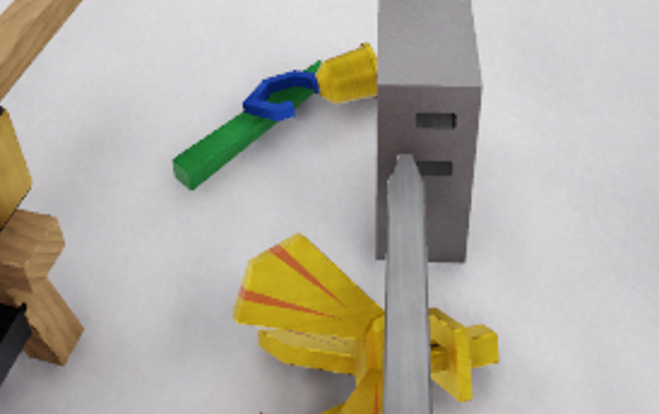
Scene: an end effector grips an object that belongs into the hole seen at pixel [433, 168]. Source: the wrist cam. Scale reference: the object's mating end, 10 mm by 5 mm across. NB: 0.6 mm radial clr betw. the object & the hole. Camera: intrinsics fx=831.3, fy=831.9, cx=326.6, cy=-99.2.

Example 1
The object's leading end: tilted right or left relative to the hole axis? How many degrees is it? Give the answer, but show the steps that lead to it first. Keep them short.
Leading end at (406, 159)
50 mm back along its center line: (406, 304)
If it were straight, that would be at (410, 326)
The difference has a component of 2.4 px left
At about 4.31 px/mm, that's 2.4 / 4.31 = 0.6 mm
Its tail end leans asin(0.6 / 50) = 1° that way, so its leading end points right
=> Right, 1°
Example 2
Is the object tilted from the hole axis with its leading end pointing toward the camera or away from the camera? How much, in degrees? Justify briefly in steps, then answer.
If it were straight, the object would be seen about 49° from end-on
It's seen about 40° from end-on
Its tail end leans 49 - 40 = 9° toward the camera, so its leading end points away from the camera
=> Away, 9°
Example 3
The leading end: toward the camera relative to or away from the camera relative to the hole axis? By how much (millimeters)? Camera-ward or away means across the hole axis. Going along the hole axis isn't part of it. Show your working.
Leading end at (406, 159), hole at (433, 168)
Gap along the axis ≈ 1.1 mm
Pushed straight in, it lands at (406, 156)
Its miss has a component of 12.6 px toward the camera
Scale that way ≈ 2.39 px/mm
Offset = 12.6 / 2.39 = 5.3 mm
=> Toward, 5.3 mm
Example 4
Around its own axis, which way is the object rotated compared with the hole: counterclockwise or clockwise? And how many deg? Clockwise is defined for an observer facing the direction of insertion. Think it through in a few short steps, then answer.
Across its leading end, its midline runs from (397, 159) to (414, 159)
Matched to the hole, that would run from (397, 158) to (414, 159)
So it's rolled about 2° counterclockwise
=> Counterclockwise, 2°
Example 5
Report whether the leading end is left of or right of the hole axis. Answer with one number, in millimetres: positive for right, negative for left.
-7.6
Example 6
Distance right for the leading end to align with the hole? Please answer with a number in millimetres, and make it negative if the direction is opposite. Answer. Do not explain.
7.6
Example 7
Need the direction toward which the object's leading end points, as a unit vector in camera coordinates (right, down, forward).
[0.08, -0.38, 0.92]
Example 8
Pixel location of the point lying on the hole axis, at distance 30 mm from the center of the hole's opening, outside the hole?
(438, 260)
